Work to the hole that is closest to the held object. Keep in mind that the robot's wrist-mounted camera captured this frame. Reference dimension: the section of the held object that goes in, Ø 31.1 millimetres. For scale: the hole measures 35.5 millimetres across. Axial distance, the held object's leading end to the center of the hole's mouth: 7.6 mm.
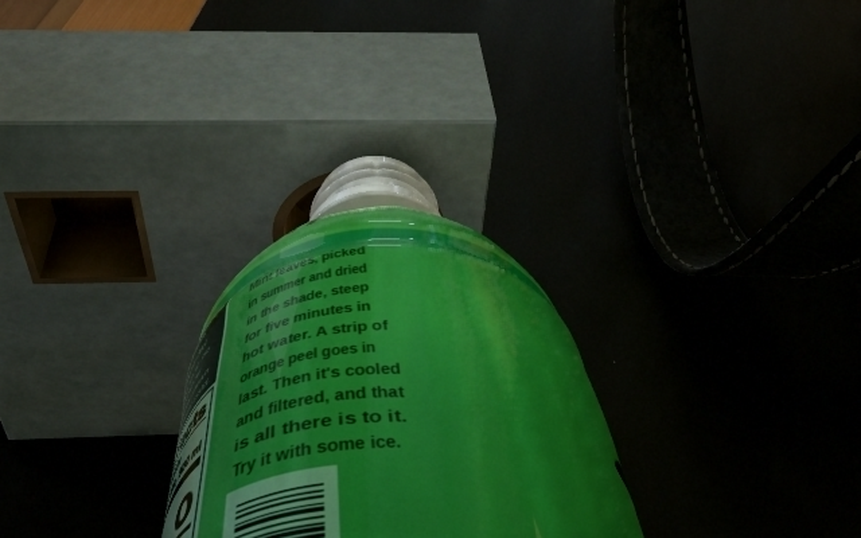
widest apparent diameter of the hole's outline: 150 px
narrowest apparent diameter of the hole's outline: 110 px
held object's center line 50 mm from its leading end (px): [381, 349]
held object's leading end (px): [374, 205]
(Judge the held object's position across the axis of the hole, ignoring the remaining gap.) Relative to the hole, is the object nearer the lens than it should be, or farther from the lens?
Nearer
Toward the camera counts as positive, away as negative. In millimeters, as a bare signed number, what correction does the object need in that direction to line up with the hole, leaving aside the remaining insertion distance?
-15.7
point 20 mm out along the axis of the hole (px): [362, 296]
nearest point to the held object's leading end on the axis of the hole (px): [360, 257]
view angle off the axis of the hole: 42.7°
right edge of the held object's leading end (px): [431, 202]
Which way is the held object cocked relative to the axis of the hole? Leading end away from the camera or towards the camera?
away
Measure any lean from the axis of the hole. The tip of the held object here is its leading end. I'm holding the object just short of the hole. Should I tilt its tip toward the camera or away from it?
Toward the camera.
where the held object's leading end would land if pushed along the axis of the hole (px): [372, 183]
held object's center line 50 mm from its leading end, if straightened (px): [385, 384]
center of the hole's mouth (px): [359, 235]
